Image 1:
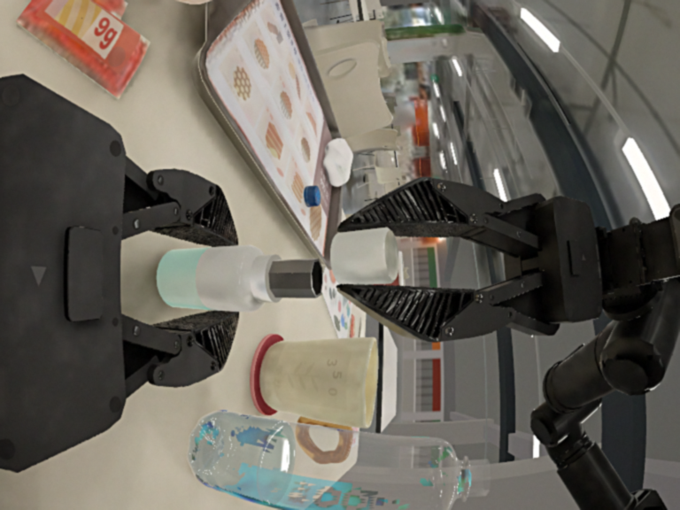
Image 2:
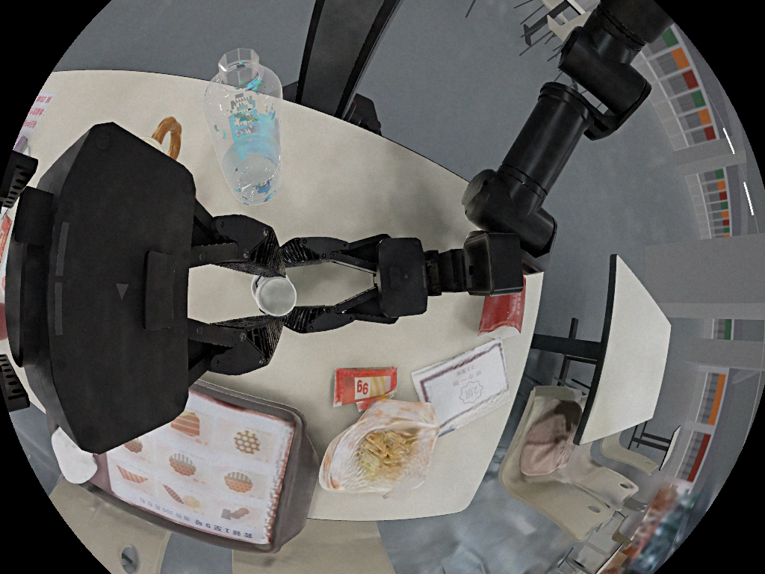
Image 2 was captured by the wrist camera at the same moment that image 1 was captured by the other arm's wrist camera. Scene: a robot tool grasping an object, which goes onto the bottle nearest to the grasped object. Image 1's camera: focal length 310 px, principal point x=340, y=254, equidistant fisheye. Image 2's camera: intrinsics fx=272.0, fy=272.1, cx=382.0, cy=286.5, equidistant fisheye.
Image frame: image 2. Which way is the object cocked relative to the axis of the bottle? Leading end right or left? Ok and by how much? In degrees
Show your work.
Leading end at x=272, y=296
20 mm back along its center line: x=276, y=296
If it were straight, that would be at x=271, y=296
The difference has a component of 5.6 px right
At about 1.41 px/mm, that's 5.6 / 1.41 = 4.0 mm
Its tail end leans asin(4.0 / 20) = 12° that way, so its leading end points left
Final answer: 12 degrees left

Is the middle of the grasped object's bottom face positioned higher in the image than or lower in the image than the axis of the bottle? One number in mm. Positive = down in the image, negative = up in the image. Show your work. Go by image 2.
Leading end at x=272, y=296, bottle at x=268, y=285
Gap along the axis ≈ 14.8 mm
Pushed straight on, it lands at x=273, y=296
Its miss has a component of 11.2 px down in the image
Scale that way ≈ 1.23 px/mm
Offset = 11.2 / 1.23 = 9.1 mm
Final answer: 9.1
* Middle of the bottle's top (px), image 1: x=317, y=278
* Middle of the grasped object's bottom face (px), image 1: x=342, y=259
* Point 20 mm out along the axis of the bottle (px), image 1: x=354, y=277
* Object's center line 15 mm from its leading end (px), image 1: x=370, y=256
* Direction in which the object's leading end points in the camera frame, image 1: [-0.90, 0.08, 0.43]
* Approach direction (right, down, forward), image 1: [-0.97, 0.04, 0.25]
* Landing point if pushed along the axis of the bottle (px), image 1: x=315, y=259

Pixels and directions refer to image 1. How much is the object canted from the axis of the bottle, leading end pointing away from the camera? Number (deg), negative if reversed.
11
